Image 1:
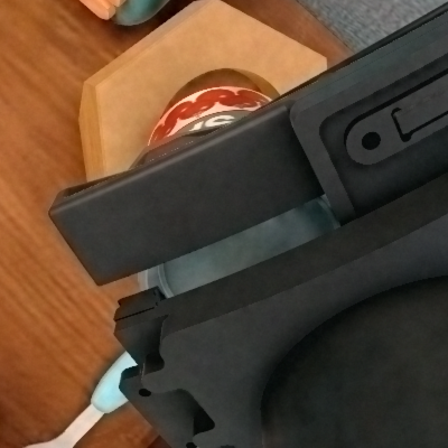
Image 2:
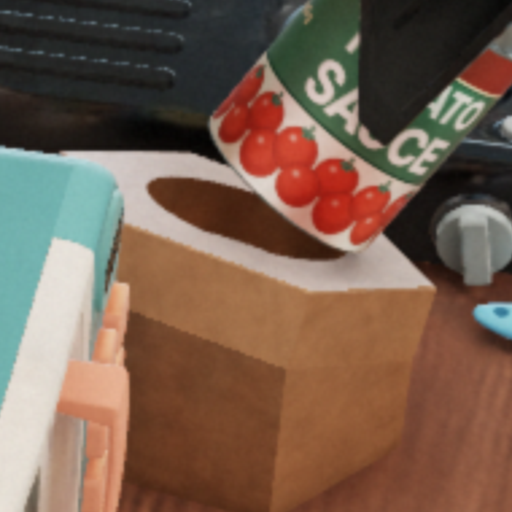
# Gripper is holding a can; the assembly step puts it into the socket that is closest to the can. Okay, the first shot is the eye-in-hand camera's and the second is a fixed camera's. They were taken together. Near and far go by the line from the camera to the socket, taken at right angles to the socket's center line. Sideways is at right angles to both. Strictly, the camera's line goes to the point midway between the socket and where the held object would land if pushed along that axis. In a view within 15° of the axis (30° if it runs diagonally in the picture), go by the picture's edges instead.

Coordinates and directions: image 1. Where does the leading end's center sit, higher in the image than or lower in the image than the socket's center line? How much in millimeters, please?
Lower, 7.1 mm

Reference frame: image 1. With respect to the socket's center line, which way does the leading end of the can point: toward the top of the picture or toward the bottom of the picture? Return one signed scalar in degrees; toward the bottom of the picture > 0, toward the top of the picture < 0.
-18

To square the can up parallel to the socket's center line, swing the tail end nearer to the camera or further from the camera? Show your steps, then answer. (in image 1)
Leading end at (224, 160)
50 mm back along its center line: (240, 220)
If it were straight, that would be at (287, 188)
The difference has a component of 24.5 px nearer to the camera
At about 2.5 px/mm, that's 24.5 / 2.5 = 9.8 mm
Its tail end leans asin(9.8 / 50) = 11° that way, so its leading end points further from the camera
Answer: Further

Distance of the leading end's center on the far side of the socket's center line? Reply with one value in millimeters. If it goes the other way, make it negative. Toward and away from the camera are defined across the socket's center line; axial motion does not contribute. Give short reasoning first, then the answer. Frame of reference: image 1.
Image 1: leading end at (224, 160), socket at (227, 144)
Image 2: leading end at (287, 184), socket at (246, 217)
Let g be the gap along the axis, d the offset away from image 1's camera, and s the offset downward in image 1
s ≈ 7.1 mm
In image 1 it looks 1.5 mm out along the axis: 0.46 g + 0.89 d - 0.03 s = 1.5
In image 2 it looks 14.2 mm out along the axis: 0.97 g + 0.23 d + 0.1 s = 14.2
Solving: g = 15.3 mm, d = -6.0 mm
Answer: -6.0
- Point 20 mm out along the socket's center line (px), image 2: (266, 159)
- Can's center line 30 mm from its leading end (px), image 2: (347, 114)
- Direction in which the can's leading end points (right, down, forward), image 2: [-0.61, 0.74, 0.27]
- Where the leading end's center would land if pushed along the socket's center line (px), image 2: (272, 228)
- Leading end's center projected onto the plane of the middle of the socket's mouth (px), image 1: (209, 154)
